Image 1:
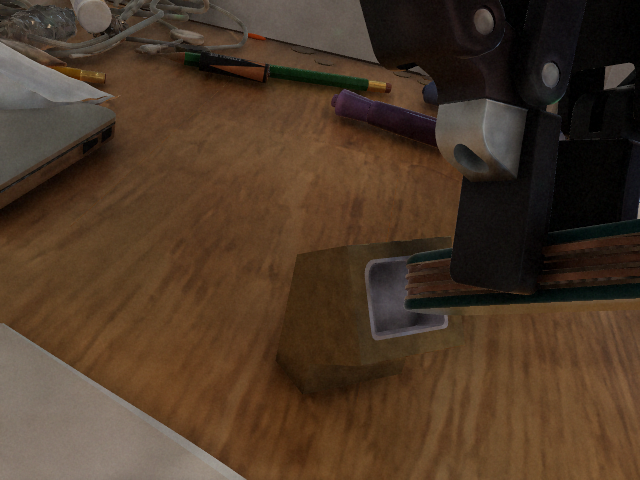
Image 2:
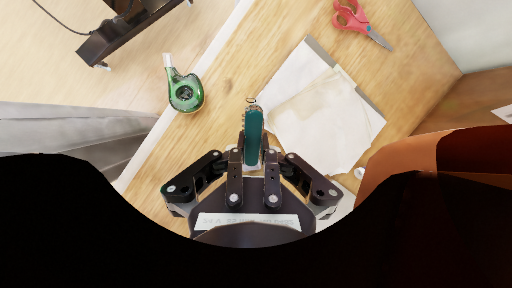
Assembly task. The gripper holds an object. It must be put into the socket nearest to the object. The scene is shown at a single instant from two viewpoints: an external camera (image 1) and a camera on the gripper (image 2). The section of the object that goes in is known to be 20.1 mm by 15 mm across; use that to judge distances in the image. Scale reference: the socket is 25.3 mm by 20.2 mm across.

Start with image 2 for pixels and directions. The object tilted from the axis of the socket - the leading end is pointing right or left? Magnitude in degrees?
Left, 1 degree
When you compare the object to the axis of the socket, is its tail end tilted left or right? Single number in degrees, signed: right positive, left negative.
1
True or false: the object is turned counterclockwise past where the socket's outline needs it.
False
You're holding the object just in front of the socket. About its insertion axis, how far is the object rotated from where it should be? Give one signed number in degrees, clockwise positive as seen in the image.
+12°
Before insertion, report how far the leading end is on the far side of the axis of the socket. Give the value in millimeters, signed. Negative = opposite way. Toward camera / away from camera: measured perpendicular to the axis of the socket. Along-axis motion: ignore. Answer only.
-2
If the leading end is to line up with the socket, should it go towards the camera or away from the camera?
Away
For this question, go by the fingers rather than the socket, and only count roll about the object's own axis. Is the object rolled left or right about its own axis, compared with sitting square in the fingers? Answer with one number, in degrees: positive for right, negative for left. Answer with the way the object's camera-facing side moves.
-1
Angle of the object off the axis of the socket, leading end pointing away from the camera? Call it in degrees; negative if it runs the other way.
0
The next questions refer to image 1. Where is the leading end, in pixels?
(419, 286)
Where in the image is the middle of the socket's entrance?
(407, 295)
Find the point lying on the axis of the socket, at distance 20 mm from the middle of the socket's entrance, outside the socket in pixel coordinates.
(455, 291)
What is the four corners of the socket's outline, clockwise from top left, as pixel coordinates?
(366, 263), (436, 256), (445, 324), (375, 337)
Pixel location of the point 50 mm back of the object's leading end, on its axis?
(560, 274)
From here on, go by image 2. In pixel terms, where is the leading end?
(251, 163)
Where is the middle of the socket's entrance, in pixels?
(250, 164)
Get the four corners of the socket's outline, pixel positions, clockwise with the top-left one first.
(241, 160), (257, 158), (260, 168), (243, 171)
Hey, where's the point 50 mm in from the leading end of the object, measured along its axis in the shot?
(252, 137)
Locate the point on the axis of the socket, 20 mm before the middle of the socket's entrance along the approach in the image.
(251, 155)
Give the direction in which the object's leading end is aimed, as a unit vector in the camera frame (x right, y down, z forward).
[-0.05, 0.72, 0.70]
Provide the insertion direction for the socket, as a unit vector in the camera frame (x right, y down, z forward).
[-0.02, 0.72, 0.70]
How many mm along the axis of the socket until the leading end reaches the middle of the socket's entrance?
6 mm
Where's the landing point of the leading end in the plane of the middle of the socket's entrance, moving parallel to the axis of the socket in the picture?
(251, 165)
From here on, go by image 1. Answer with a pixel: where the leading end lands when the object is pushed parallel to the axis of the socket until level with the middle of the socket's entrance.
(406, 287)
